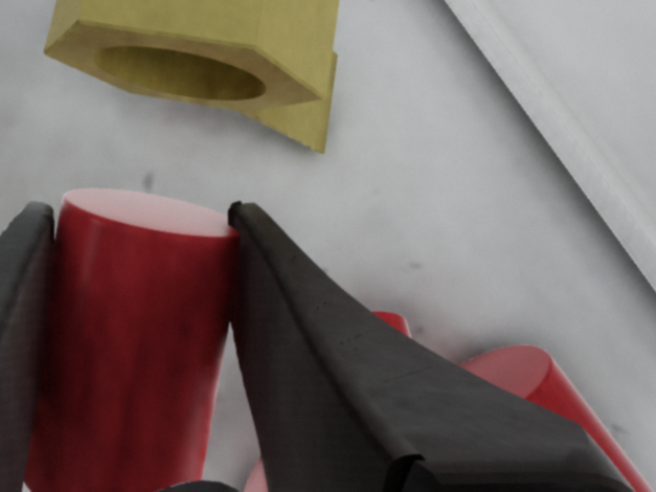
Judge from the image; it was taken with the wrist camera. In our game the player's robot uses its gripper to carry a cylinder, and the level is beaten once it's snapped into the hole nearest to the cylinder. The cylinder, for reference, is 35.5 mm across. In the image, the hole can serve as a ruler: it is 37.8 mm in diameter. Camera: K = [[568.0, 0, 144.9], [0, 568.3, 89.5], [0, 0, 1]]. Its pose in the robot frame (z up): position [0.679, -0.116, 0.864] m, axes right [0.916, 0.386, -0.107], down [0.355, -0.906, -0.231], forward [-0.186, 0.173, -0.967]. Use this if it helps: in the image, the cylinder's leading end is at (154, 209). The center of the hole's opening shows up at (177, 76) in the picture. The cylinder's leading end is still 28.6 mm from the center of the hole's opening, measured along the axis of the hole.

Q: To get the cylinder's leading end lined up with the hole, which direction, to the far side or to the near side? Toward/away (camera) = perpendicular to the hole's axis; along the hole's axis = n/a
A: Far side
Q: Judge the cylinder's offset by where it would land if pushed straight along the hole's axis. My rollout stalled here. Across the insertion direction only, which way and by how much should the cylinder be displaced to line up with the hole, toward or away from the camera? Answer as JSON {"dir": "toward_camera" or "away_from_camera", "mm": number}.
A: {"dir": "away_from_camera", "mm": 7.0}
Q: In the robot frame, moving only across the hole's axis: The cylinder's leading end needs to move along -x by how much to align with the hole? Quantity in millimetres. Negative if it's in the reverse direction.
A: +1.1
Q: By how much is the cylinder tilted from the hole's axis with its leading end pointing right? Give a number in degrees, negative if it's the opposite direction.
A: -0.6
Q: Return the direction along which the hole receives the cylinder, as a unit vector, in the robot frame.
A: [-0.20, 0.98, 0.00]
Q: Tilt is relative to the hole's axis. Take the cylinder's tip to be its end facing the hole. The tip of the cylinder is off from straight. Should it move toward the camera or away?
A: away
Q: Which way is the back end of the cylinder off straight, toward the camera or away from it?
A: Away from the camera, by 11.1°.
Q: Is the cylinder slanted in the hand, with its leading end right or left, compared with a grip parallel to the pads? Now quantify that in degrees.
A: 9.2 degrees right
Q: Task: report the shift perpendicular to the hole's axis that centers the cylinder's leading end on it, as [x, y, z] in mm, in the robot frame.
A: [-1.1, -0.2, -6.9]
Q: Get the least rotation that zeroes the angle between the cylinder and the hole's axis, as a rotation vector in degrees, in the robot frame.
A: [-11, -2, 0]
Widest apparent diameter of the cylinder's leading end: 186 px
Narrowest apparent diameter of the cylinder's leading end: 36 px
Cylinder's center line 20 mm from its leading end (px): (135, 311)
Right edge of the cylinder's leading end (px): (245, 227)
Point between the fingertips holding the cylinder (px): (144, 232)
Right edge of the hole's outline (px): (264, 93)
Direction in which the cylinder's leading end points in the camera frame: [0.18, -0.98, 0.01]
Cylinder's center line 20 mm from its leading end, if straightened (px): (133, 317)
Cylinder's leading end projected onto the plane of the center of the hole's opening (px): (181, 68)
